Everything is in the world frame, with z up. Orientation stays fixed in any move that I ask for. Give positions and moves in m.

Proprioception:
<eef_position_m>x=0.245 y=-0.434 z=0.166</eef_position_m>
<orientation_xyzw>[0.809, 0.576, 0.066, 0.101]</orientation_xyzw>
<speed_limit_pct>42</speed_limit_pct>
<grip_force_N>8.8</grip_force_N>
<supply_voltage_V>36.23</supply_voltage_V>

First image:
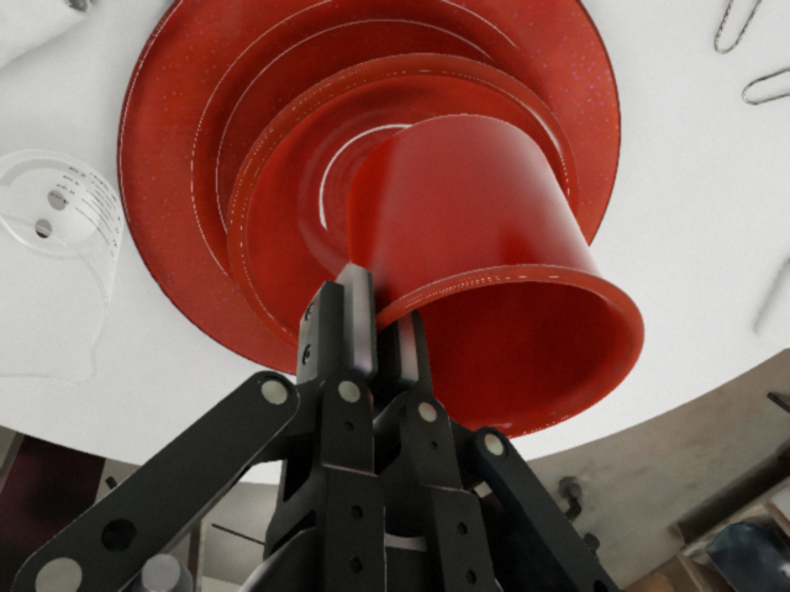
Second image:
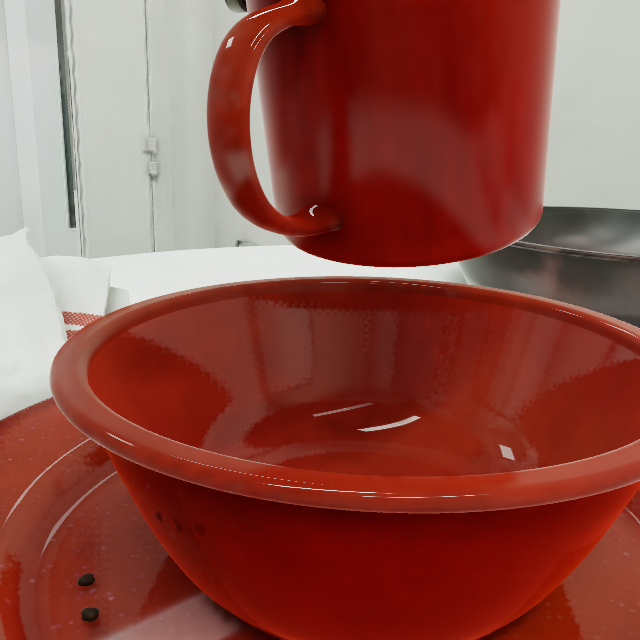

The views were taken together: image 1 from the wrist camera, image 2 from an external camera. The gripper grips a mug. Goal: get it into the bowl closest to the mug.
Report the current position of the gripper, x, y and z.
x=0.245 y=-0.434 z=0.166

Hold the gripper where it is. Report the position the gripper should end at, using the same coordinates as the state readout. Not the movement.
x=0.245 y=-0.434 z=0.166
